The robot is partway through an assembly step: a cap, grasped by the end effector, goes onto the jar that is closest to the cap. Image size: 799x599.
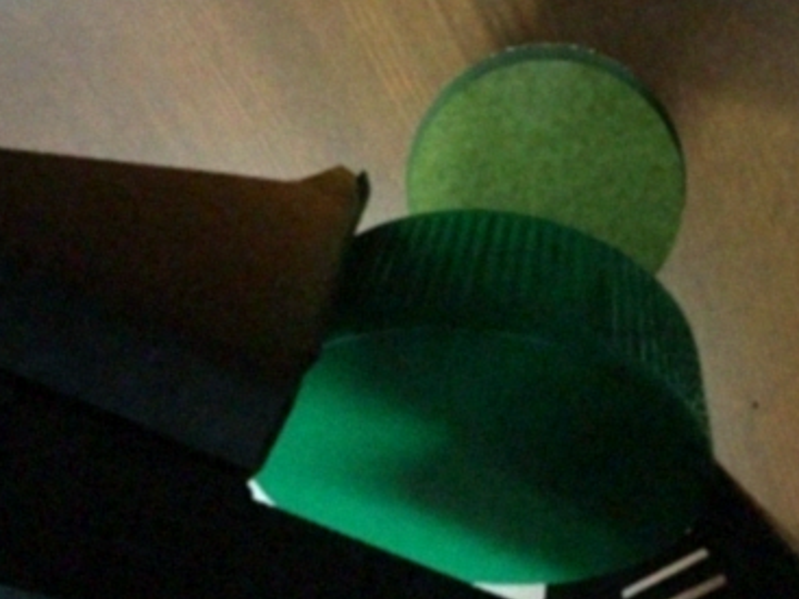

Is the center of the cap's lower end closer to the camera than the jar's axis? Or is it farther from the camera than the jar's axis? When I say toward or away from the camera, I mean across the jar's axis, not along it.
Farther
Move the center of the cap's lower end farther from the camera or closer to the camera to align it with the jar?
Closer
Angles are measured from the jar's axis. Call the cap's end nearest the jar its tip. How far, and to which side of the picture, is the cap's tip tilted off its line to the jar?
2° to the right
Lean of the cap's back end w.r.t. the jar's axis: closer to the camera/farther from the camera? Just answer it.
Farther
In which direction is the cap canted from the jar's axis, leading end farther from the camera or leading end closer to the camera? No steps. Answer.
Closer
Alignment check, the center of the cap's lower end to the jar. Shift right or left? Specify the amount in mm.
Right, 8.1 mm
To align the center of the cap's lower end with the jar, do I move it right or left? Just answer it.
Right
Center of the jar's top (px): (548, 206)
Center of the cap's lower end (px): (493, 375)
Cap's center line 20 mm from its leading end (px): (475, 487)
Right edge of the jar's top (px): (685, 215)
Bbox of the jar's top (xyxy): [409, 59, 684, 330]
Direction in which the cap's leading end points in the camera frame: [0.05, -0.64, 0.77]
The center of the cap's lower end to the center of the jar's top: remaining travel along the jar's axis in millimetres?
Unclear from nearly end-on: about 29 to 43 mm. A look from the side would help.
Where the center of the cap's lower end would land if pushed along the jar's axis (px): (505, 291)
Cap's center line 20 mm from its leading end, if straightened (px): (482, 453)
